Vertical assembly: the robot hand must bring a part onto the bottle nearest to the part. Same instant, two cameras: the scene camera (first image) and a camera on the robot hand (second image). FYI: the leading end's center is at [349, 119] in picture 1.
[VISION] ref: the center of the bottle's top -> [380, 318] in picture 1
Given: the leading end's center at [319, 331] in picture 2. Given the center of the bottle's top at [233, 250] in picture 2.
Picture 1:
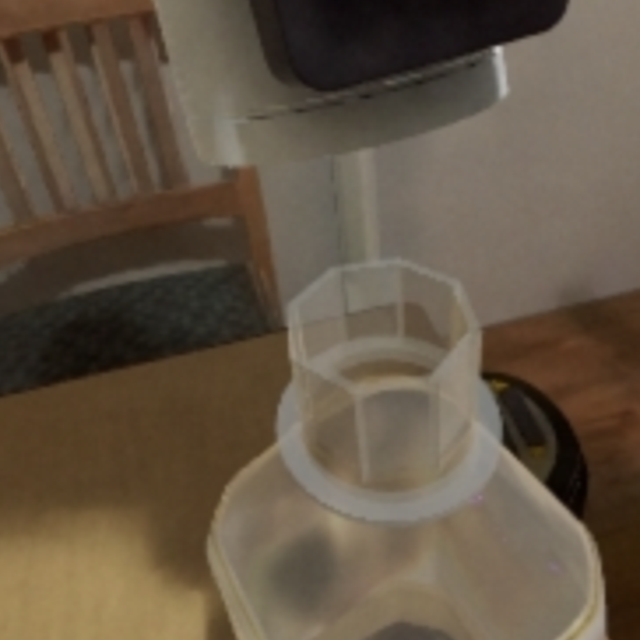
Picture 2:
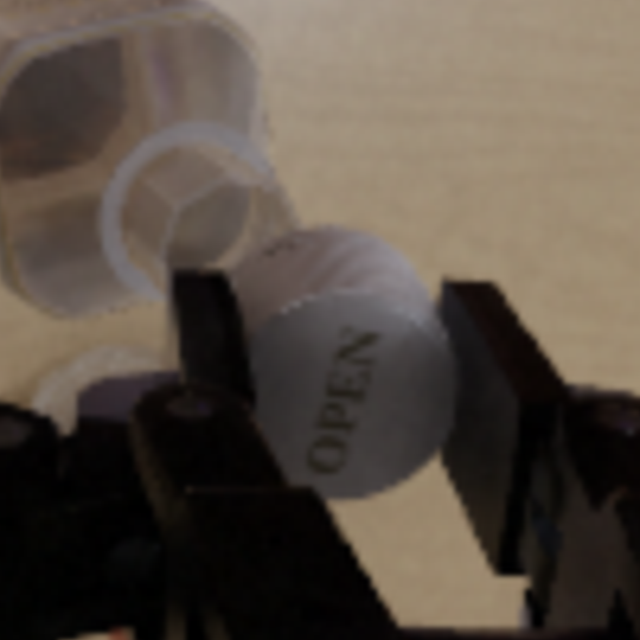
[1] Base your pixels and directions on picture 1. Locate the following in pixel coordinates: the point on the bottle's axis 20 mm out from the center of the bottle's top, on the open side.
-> [371, 186]

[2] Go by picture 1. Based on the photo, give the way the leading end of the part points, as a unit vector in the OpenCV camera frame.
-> [0.23, 0.92, 0.32]

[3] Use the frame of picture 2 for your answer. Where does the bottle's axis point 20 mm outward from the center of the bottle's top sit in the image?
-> [283, 292]

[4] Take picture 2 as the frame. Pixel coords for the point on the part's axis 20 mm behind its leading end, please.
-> [342, 396]

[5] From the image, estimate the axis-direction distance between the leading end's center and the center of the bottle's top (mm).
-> 29 mm

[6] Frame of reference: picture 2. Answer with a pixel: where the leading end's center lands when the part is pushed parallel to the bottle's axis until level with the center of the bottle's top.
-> [240, 265]

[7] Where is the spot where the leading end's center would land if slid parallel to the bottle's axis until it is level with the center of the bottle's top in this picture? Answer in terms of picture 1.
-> [366, 331]

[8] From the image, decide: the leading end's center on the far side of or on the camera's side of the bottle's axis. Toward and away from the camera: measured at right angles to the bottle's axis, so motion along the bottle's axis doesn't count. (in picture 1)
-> camera's side

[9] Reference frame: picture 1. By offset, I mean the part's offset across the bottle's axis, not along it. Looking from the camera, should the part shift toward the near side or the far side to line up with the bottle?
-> Far side

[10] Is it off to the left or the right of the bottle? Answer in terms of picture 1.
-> left

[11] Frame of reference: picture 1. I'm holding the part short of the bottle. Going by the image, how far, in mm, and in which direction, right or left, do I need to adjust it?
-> 2 mm, right

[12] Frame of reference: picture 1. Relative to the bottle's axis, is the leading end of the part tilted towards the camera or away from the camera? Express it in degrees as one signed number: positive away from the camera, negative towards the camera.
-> -15

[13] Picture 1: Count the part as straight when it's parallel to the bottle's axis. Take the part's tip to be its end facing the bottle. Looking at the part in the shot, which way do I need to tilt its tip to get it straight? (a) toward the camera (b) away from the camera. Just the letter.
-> b
